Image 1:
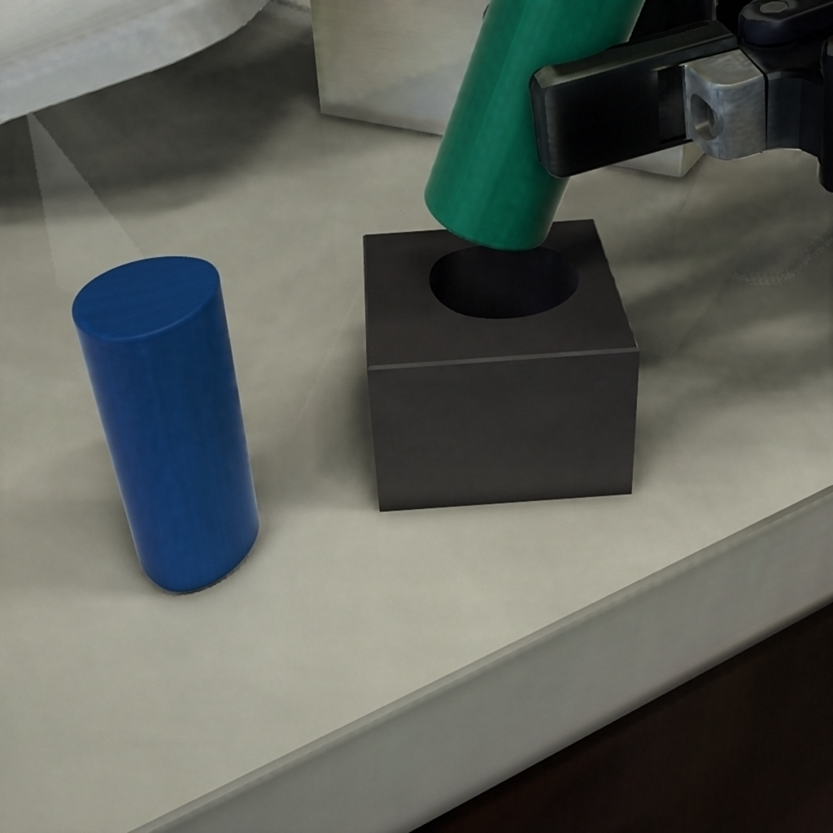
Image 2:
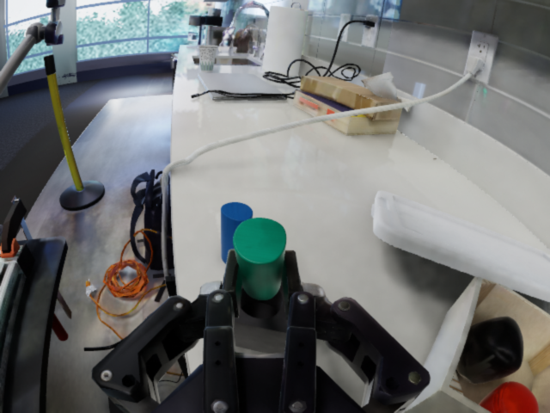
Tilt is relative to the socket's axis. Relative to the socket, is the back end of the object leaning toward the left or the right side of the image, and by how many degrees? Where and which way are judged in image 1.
Toward the right side, 20.3 degrees
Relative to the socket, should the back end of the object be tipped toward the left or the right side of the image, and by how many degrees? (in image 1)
Toward the left side, 20.3 degrees
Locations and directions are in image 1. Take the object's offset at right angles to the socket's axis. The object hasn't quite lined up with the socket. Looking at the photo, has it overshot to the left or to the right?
It has overshot to the left.
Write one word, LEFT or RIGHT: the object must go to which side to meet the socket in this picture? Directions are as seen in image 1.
RIGHT
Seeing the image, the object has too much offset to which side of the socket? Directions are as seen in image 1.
The left
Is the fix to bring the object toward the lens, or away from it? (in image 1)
Away from the lens, 2 mm.
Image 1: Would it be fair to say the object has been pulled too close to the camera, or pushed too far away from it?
pulled
